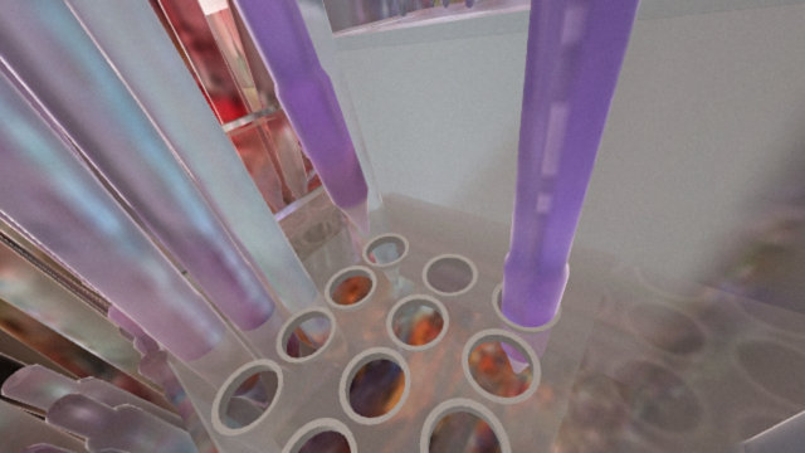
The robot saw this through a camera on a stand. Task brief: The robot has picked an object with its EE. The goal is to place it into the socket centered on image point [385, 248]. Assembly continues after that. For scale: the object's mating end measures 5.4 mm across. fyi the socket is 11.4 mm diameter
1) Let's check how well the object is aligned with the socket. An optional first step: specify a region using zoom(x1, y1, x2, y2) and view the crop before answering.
zoom(270, 140, 420, 290)
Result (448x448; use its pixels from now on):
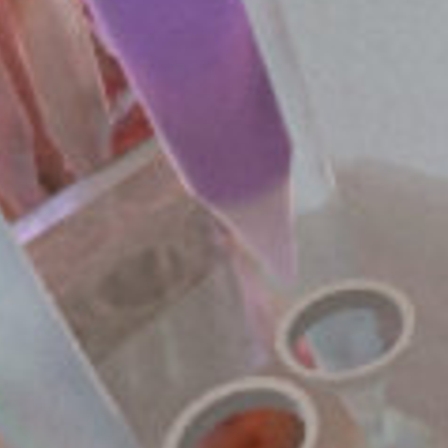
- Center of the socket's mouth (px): [344, 326]
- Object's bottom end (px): [291, 284]
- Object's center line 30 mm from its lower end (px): [176, 22]
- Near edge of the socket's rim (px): [358, 366]
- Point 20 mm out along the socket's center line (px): [295, 150]
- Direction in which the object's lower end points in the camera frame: [0.22, 0.70, 0.68]
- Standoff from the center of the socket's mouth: 0.9 mm
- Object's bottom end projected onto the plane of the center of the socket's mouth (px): [293, 291]

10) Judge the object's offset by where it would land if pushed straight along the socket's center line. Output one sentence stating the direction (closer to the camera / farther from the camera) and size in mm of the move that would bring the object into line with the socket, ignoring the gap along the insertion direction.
Move it 7.6 mm closer to the camera.

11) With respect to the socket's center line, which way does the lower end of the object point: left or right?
Right

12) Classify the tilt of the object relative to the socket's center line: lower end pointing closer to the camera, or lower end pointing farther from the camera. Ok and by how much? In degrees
Farther, 4°

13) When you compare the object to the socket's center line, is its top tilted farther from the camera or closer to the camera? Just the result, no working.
Closer
